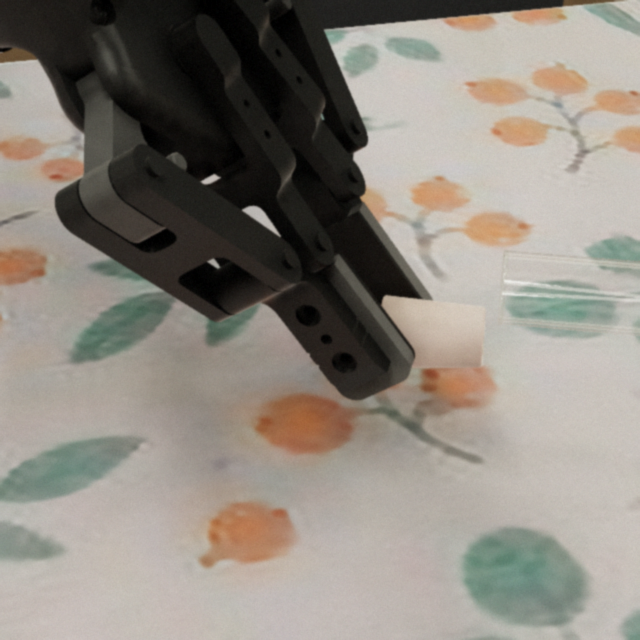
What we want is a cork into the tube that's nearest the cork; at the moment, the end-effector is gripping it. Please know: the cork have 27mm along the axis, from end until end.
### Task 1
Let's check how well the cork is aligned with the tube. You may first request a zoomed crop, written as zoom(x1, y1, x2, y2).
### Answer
zoom(330, 150, 570, 390)
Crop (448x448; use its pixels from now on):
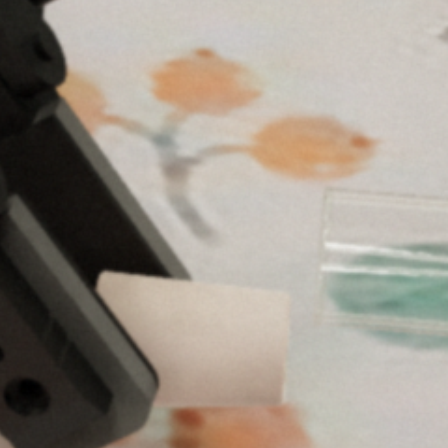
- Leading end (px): (287, 349)
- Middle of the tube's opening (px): (318, 256)
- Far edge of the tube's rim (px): (317, 256)
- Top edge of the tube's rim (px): (323, 194)
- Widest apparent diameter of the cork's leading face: 114 px
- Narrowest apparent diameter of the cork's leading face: 3 px
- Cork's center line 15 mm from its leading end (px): (181, 343)
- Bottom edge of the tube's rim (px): (313, 317)
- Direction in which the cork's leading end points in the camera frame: [0.99, 0.05, -0.11]
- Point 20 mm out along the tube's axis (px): (177, 244)
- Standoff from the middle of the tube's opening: 3.3 mm
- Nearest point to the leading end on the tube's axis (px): (295, 254)
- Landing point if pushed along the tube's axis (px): (310, 351)
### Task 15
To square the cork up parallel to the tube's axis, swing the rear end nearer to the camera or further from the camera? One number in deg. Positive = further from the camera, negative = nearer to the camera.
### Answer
-1
